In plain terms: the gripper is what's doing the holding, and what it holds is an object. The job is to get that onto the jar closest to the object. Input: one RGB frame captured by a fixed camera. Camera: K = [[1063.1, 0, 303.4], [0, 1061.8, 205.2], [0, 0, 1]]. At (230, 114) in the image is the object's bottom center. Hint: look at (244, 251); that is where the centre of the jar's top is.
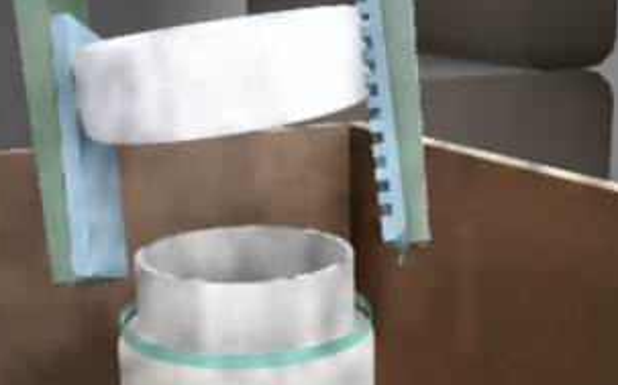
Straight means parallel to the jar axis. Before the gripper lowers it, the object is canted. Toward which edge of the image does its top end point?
Left
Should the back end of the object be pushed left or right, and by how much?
Right, 7°
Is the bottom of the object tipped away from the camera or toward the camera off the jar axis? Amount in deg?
1 deg toward
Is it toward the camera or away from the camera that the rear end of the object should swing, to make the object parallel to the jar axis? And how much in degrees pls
1 deg toward
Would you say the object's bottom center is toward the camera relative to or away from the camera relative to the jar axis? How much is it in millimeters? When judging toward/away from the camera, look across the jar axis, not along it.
16.4 mm toward
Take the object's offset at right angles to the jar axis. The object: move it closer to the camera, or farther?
Farther
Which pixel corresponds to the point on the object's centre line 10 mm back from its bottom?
(221, 58)
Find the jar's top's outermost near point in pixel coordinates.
(246, 283)
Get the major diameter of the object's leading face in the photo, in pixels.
288
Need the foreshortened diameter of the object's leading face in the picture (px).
37
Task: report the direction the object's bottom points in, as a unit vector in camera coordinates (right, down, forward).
[0.14, 0.97, 0.22]
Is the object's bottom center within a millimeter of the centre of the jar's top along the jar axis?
No
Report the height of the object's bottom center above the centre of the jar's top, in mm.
29.5
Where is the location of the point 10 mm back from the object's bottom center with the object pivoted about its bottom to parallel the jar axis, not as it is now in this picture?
(229, 57)
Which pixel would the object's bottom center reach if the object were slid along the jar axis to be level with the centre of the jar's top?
(235, 275)
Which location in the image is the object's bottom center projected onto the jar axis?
(240, 102)
